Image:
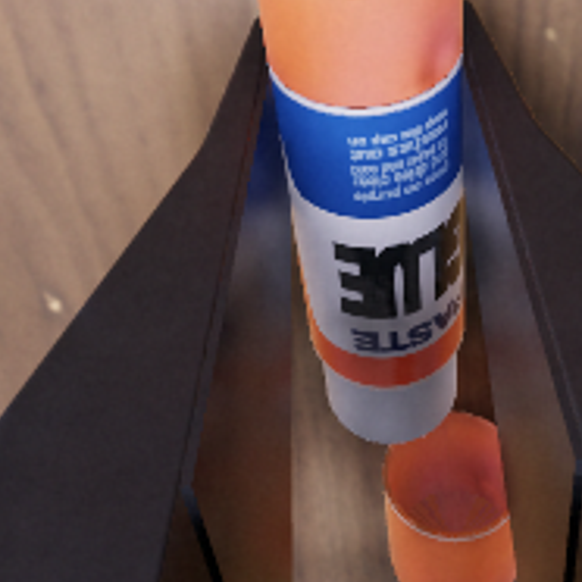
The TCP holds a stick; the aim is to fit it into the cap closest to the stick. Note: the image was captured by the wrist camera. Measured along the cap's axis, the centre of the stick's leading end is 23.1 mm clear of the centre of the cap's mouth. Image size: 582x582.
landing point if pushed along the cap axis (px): x=397, y=463

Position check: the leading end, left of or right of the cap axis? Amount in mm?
left, 11 mm
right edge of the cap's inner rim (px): x=518, y=467

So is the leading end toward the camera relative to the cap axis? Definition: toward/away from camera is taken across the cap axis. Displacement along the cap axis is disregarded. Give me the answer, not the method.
no

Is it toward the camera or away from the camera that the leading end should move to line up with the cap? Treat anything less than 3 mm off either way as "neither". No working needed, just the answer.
neither
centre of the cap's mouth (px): x=452, y=470

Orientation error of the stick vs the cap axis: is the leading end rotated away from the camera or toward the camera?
away

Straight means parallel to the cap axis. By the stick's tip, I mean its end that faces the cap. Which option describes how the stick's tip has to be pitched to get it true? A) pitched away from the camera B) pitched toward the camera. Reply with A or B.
B
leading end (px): x=391, y=381
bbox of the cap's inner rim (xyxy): [388, 415, 517, 532]
